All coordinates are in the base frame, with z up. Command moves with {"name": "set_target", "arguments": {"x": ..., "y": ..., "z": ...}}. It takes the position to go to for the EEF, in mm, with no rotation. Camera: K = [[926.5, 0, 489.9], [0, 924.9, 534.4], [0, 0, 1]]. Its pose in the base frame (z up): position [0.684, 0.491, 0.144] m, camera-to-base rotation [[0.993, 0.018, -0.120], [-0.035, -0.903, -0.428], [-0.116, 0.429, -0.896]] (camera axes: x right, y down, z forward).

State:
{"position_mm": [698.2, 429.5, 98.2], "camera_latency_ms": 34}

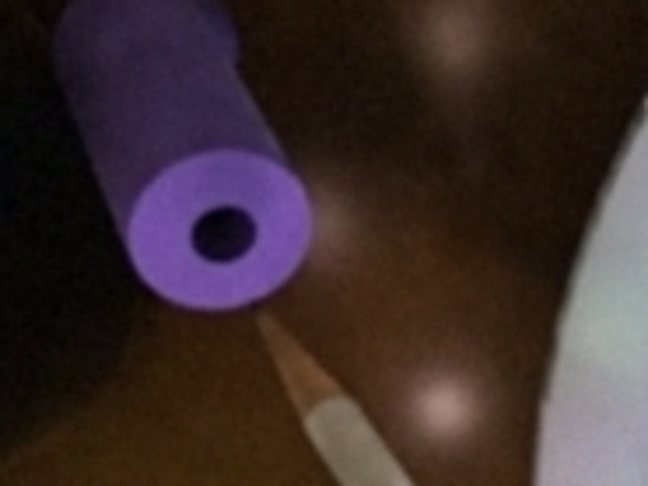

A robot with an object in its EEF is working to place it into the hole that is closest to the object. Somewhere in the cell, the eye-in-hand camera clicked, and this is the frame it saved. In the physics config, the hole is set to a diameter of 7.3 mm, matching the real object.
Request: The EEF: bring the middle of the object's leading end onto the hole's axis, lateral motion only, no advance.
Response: {"name": "set_target", "arguments": {"x": 698.3, "y": 434.6, "z": 101.5}}
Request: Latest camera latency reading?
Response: 34 ms
